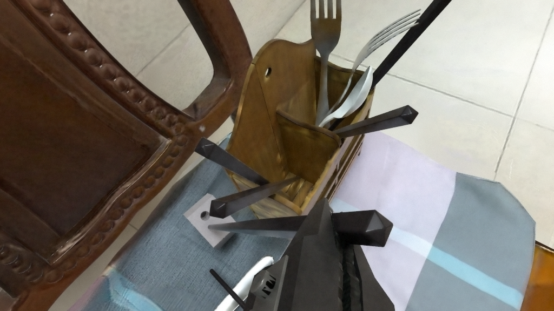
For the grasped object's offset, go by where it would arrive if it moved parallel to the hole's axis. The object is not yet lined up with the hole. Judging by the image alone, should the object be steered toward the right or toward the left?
Toward the left

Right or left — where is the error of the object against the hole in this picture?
Right

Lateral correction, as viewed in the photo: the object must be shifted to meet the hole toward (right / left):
Left

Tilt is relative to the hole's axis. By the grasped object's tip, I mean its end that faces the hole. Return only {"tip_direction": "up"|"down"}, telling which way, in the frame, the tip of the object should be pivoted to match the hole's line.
{"tip_direction": "up"}

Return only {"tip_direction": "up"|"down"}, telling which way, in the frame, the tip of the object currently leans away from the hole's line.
{"tip_direction": "down"}

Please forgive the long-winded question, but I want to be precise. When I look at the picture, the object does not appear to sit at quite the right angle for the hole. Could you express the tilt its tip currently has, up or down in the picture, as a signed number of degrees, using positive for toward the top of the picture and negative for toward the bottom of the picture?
-9°

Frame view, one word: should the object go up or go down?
up

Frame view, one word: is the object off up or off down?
down
